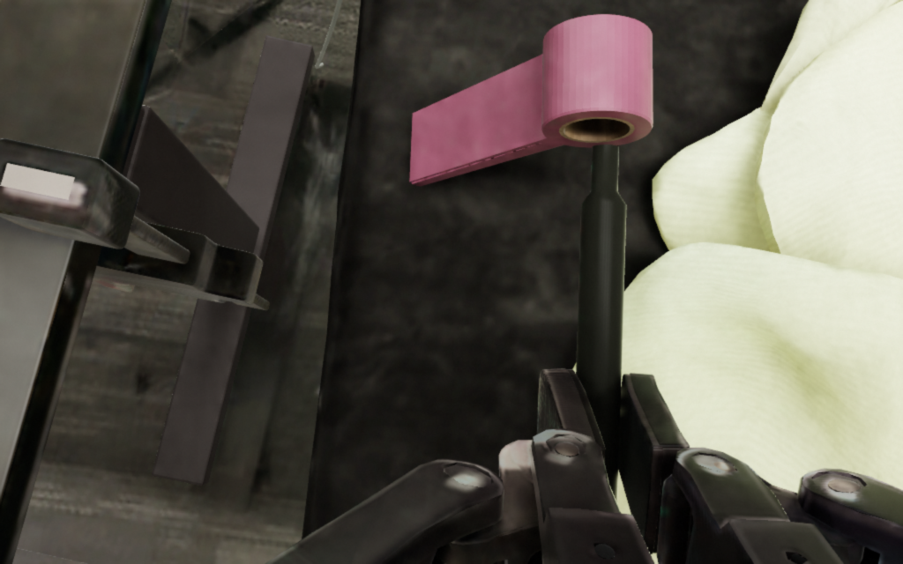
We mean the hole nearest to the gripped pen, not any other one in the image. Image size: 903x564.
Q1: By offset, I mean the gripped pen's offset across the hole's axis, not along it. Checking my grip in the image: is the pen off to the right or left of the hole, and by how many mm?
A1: Right, 2.0 mm

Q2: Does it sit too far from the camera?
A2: No.

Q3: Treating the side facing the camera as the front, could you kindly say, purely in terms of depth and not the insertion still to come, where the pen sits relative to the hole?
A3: In front of it

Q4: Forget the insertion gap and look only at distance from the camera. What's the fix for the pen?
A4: Move it away from the camera.

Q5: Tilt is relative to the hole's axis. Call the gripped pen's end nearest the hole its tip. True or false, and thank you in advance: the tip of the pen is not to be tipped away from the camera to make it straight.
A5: False

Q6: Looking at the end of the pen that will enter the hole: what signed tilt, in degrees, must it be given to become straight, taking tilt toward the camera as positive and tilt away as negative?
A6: -8°
